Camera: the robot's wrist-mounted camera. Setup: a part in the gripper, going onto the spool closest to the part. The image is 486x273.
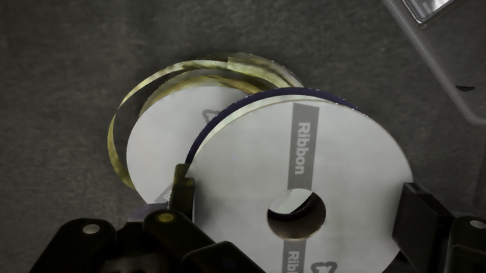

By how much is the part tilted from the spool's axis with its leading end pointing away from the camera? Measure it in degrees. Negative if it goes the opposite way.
+11
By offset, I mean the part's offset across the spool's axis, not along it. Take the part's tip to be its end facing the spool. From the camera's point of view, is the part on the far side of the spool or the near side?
The near side
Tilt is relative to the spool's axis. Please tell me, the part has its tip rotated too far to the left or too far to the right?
Too far to the left.
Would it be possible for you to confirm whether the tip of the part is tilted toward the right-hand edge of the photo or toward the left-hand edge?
It is tilted toward the left-hand edge.
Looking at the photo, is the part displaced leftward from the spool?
No
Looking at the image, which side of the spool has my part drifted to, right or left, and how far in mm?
Right, 32 mm
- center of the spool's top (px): [212, 165]
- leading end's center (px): [286, 190]
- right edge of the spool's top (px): [300, 165]
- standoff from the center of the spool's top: 34 mm
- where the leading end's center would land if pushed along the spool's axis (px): [280, 144]
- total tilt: 11 deg
